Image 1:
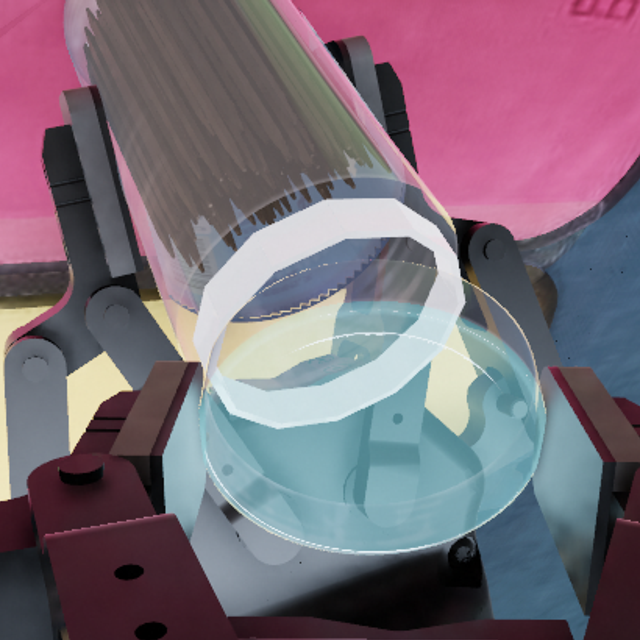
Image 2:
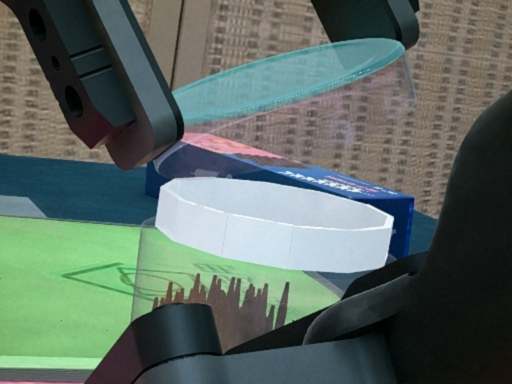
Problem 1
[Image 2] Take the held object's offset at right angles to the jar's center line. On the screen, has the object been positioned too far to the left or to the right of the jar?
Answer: It has been positioned too far to the left.
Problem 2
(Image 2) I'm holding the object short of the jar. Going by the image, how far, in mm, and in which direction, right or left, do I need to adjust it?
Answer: 0.7 mm, right
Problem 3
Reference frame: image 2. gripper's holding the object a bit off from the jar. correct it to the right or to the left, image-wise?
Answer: to the right
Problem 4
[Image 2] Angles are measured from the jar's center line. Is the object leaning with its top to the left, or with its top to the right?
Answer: Top to the left
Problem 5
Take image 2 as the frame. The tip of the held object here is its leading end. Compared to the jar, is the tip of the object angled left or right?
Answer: Right.
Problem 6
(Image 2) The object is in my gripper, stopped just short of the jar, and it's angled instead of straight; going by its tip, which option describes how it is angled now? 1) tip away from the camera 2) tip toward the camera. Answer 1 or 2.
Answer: 1
